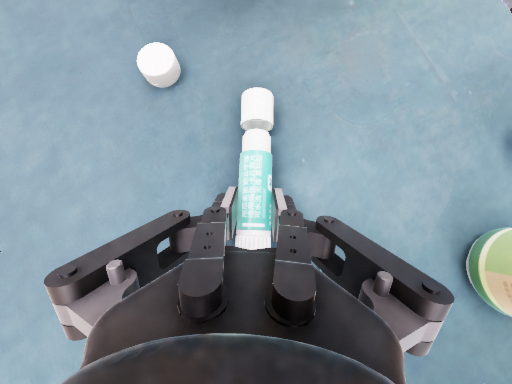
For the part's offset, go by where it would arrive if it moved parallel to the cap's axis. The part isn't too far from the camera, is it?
No, it isn't.

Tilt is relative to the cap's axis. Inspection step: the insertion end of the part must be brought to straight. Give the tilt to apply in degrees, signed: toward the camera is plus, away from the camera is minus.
2.3°
